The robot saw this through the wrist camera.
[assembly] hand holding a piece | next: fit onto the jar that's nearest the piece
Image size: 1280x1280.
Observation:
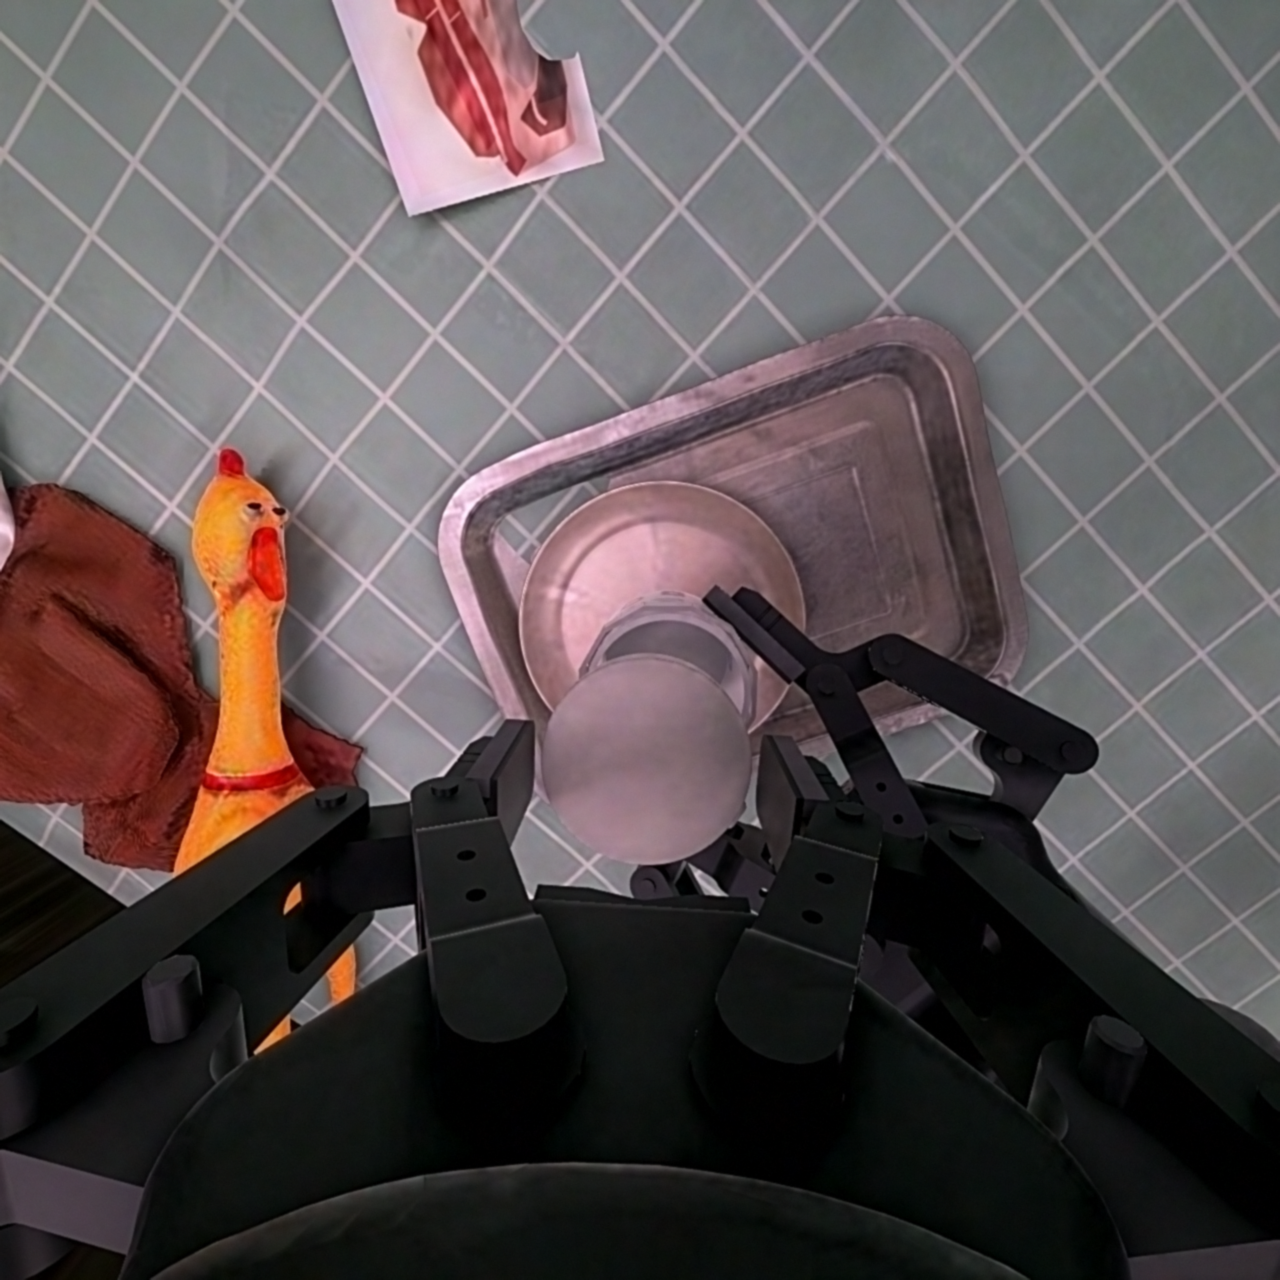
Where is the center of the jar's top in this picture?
(667, 695)
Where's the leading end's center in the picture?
(652, 755)
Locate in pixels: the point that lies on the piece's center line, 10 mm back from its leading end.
(652, 766)
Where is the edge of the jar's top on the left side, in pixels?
(584, 696)
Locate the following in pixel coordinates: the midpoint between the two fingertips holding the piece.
(646, 765)
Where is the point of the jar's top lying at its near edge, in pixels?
(666, 612)
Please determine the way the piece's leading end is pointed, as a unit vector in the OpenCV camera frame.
[0.03, -0.08, 1.00]
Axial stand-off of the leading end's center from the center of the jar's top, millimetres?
7 mm
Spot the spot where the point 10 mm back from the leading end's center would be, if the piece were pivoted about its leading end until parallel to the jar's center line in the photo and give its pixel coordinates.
(652, 771)
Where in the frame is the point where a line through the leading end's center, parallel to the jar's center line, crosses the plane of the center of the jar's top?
(653, 745)
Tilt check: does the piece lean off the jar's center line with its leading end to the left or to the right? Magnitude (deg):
0°
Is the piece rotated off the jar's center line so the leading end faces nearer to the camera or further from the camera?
further
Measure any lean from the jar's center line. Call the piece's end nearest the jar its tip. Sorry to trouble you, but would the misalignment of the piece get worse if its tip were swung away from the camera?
Yes
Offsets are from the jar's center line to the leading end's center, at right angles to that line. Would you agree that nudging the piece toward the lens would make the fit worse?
No
